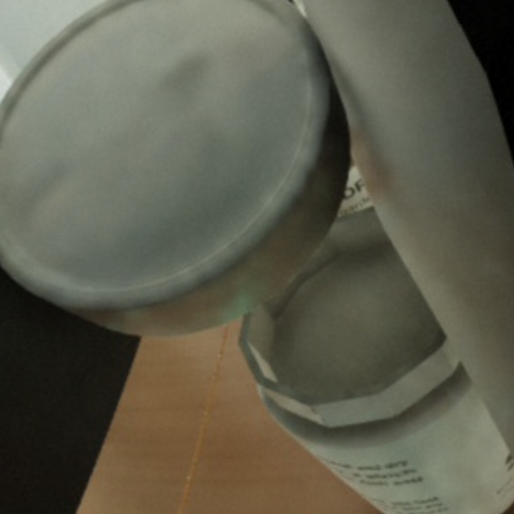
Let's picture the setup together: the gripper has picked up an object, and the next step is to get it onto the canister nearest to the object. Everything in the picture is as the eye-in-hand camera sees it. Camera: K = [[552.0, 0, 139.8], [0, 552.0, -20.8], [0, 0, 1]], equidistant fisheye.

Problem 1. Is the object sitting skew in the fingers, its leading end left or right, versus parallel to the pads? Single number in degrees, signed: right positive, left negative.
-1
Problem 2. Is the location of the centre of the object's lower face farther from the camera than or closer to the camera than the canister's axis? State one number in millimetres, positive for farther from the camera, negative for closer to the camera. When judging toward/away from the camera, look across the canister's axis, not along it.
3.1
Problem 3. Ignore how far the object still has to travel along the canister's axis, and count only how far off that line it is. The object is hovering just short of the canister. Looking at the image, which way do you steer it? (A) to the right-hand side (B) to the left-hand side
A
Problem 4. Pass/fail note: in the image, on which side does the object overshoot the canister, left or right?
Left
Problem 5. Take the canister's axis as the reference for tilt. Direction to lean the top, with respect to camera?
Away from the camera.
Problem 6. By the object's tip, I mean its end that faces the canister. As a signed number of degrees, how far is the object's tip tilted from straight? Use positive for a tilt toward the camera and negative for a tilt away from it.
-25°
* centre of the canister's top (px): x=348, y=295
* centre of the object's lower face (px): x=176, y=166
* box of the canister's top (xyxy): [239, 205, 468, 404]
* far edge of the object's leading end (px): x=116, y=70
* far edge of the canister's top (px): x=300, y=236
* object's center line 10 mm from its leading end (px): x=137, y=124
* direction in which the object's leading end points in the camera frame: [0.46, 0.69, 0.56]
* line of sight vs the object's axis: 38 degrees
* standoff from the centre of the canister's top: 33.1 mm
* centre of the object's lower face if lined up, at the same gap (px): x=245, y=134
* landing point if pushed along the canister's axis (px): x=290, y=318
